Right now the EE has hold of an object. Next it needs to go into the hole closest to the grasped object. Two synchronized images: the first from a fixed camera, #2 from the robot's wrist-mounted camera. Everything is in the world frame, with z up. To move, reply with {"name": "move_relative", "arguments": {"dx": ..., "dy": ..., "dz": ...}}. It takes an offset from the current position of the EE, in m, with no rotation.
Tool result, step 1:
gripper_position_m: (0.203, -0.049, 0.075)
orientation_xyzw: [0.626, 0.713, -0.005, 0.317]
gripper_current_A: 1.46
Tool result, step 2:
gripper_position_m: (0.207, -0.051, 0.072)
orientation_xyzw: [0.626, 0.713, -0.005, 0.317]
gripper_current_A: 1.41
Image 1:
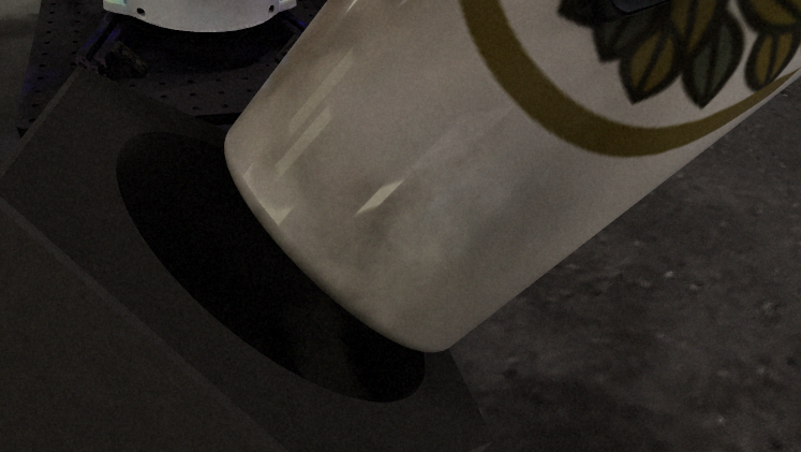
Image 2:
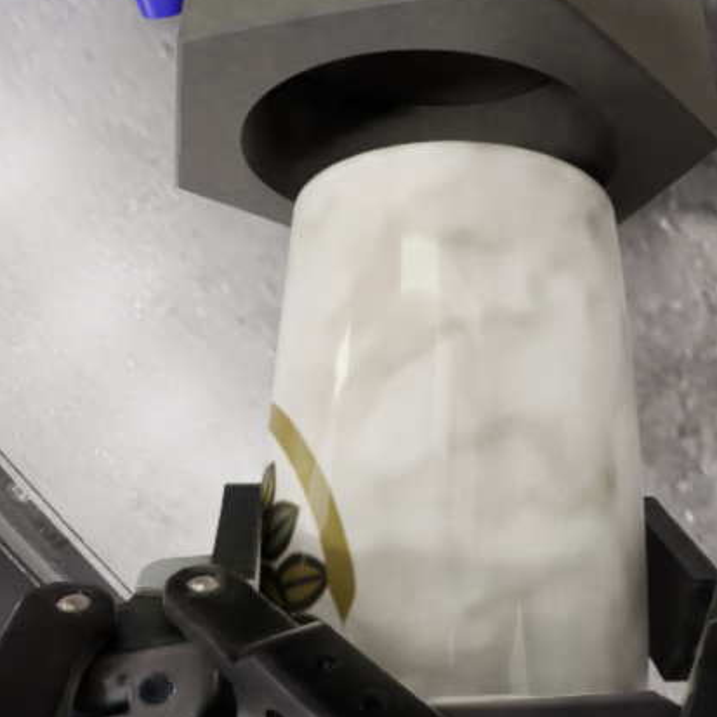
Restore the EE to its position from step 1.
{"name": "move_relative", "arguments": {"dx": -0.004, "dy": 0.002, "dz": 0.003}}
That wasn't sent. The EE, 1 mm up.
{"name": "move_relative", "arguments": {"dx": 0.000, "dy": 0.000, "dz": 0.001}}
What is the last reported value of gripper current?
1.41 A
